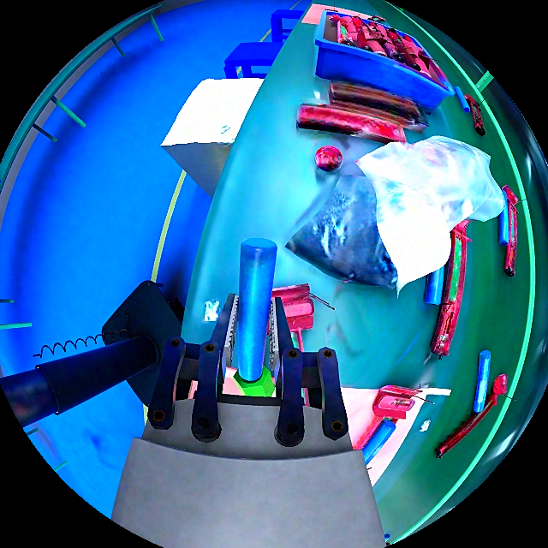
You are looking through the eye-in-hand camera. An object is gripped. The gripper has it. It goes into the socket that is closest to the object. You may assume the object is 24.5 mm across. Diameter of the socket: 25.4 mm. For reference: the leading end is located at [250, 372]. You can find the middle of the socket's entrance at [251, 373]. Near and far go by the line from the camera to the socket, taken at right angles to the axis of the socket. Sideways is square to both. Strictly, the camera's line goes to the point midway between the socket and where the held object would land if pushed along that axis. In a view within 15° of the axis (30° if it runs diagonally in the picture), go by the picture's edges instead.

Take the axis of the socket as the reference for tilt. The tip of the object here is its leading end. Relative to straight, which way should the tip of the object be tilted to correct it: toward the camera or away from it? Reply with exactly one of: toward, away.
toward
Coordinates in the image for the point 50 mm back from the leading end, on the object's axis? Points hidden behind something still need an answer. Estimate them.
[252, 341]
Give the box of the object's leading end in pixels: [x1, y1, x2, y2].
[239, 363, 261, 381]
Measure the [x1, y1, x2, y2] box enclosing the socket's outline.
[239, 364, 262, 383]
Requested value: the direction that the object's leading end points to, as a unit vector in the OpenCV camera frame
[-0.11, 0.88, 0.46]
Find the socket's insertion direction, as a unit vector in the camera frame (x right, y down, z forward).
[0.13, 0.89, 0.44]
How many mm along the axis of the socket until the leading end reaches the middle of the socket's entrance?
3.7 mm
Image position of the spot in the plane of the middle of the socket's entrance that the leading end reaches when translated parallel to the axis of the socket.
[250, 374]
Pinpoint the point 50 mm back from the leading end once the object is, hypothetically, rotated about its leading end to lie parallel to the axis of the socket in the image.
[238, 340]
